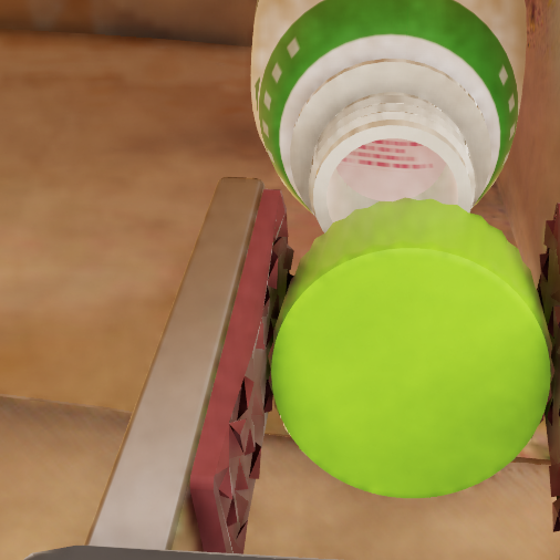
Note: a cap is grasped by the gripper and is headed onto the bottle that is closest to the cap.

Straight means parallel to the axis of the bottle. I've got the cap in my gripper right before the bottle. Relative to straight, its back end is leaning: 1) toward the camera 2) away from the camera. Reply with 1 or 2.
1

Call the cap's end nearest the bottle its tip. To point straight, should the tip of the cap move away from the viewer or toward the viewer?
toward

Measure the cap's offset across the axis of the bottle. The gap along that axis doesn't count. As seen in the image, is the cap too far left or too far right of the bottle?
Too far right

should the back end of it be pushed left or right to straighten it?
right

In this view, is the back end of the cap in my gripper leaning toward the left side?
Yes

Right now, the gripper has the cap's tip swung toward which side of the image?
Right
